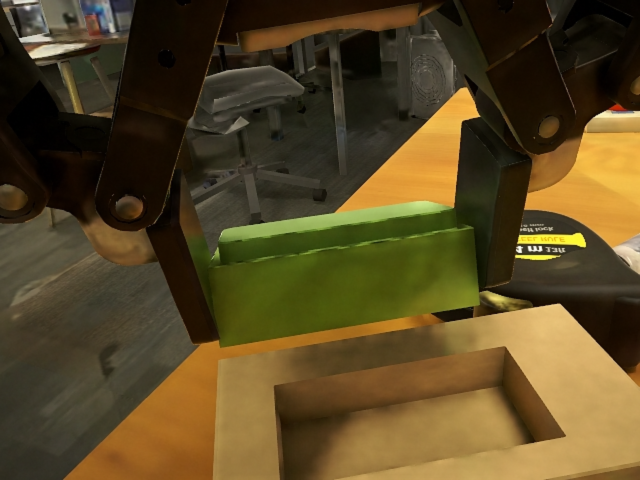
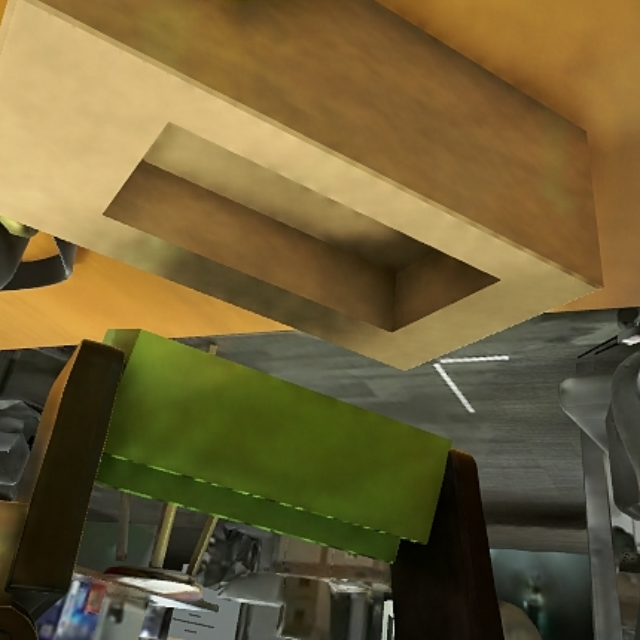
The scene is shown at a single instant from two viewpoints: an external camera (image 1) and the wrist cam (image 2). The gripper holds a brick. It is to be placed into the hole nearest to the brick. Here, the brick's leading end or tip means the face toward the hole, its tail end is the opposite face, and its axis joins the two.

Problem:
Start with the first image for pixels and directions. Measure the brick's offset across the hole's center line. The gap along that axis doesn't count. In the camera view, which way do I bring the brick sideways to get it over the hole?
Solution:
To the right
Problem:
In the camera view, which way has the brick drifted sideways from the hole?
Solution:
To the left
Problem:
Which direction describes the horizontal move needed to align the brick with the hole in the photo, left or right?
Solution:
Right
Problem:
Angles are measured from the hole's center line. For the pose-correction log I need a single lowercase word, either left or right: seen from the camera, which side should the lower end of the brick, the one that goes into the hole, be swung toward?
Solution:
left
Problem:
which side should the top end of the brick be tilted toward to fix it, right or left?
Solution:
right
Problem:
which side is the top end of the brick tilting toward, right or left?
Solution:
left
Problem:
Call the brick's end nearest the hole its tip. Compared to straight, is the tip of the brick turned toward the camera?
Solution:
Yes
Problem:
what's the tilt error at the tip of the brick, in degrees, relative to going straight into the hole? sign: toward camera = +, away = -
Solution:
+18°
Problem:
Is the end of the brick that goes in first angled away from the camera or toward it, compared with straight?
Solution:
toward
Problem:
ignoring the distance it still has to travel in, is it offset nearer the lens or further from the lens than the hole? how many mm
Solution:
further from the lens, 21 mm
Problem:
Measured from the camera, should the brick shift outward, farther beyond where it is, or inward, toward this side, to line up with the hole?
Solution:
Inward
